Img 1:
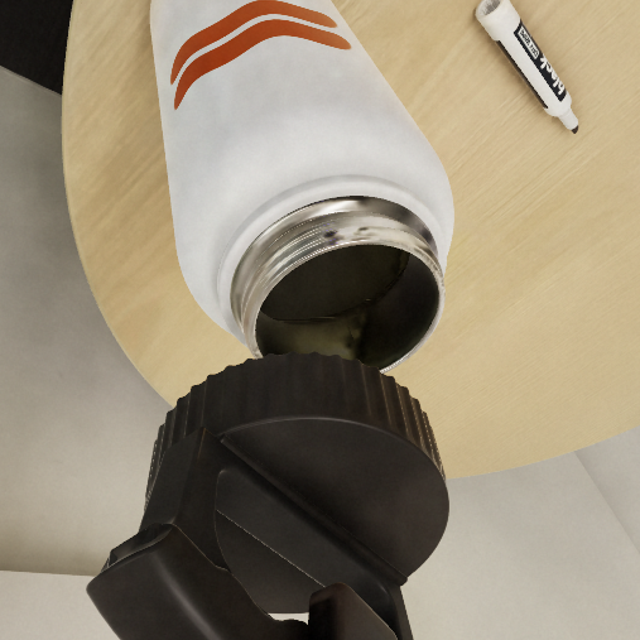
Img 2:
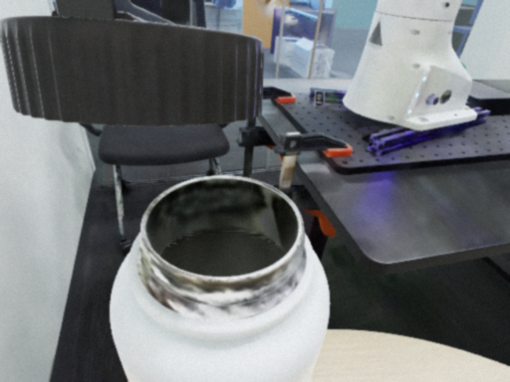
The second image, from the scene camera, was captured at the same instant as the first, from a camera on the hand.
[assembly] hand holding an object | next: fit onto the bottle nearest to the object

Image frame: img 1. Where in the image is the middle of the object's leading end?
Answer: (295, 461)
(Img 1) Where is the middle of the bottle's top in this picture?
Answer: (349, 322)
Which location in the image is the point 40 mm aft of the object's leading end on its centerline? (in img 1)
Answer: (303, 611)
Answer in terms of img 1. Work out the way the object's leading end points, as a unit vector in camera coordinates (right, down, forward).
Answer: [-0.07, -0.57, 0.82]
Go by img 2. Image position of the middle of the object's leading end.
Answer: (151, 107)
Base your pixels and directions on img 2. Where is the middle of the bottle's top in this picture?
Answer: (224, 216)
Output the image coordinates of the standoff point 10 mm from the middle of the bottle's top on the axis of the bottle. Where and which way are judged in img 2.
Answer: (224, 194)
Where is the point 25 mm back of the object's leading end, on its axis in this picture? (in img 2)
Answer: (145, 17)
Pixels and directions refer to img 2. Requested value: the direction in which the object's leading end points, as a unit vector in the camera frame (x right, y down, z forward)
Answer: [-0.05, 0.93, 0.36]
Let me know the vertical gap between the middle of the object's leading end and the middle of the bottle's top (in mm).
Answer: 36.3 mm
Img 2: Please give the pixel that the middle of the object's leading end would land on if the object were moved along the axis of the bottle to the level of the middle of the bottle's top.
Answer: (163, 201)
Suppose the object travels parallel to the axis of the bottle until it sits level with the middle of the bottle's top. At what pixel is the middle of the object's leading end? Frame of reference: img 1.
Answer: (270, 356)
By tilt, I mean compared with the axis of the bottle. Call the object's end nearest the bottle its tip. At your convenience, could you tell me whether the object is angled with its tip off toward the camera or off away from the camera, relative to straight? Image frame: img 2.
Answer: Toward
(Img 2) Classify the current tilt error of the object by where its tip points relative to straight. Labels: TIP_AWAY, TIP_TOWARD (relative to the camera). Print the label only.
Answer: TIP_TOWARD
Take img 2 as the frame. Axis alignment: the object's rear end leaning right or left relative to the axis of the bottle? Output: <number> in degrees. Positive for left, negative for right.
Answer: -2
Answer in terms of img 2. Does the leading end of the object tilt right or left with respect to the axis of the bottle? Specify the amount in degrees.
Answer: Left, 2 deg
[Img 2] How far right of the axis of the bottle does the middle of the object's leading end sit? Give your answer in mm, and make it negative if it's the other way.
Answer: -21.6
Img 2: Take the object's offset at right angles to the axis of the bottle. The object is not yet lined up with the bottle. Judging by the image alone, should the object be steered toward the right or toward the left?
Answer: Toward the right
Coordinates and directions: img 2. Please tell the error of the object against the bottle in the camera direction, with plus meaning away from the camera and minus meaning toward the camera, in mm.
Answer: +11.9 mm
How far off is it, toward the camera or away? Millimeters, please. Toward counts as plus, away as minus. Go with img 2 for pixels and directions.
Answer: -11.9 mm
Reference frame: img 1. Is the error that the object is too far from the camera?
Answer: Yes
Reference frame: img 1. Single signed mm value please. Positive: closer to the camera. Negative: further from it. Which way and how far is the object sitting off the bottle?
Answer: -3.8
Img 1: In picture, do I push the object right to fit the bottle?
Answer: Yes
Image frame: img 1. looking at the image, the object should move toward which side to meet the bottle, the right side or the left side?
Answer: the right side
